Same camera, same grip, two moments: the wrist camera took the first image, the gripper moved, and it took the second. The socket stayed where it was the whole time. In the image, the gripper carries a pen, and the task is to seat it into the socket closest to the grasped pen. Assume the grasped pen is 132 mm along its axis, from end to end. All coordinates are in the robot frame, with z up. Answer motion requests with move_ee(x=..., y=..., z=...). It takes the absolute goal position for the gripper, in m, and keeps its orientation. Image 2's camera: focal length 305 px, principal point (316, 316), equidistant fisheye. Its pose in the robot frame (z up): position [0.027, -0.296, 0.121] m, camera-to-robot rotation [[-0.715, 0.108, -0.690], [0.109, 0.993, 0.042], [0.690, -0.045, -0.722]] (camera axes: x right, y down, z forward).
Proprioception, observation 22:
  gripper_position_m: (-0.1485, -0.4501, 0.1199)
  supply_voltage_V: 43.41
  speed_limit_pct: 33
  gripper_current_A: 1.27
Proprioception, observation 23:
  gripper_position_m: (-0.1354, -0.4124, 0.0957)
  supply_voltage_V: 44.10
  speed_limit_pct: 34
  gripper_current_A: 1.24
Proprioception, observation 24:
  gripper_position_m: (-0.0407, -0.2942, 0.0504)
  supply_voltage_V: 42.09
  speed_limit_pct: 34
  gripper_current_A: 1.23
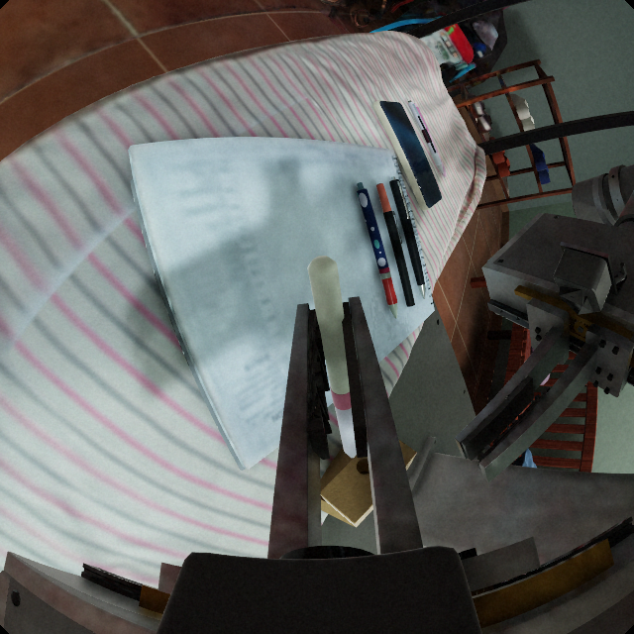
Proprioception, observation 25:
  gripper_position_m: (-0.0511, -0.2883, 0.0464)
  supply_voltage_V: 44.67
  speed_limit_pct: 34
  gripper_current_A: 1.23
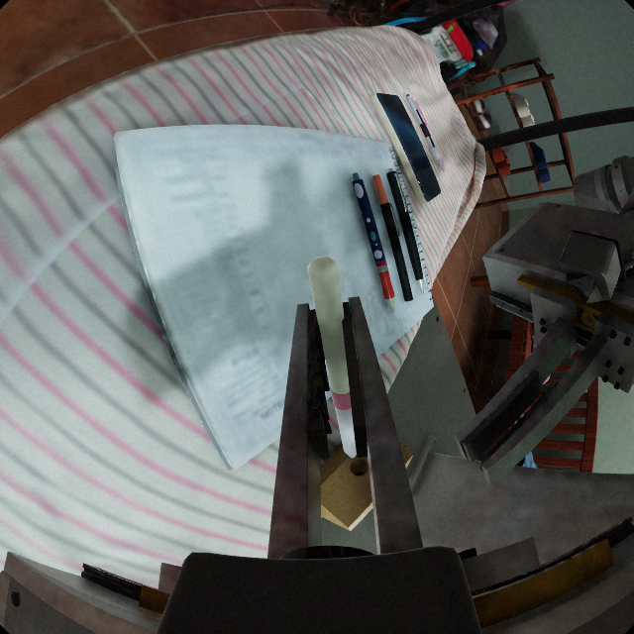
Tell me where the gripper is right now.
(-0.0511, -0.2883, 0.0464)

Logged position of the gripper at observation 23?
(-0.1354, -0.4124, 0.0957)

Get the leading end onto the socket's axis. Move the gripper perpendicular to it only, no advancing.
move_ee(x=-0.0504, y=-0.2843, z=0.0518)
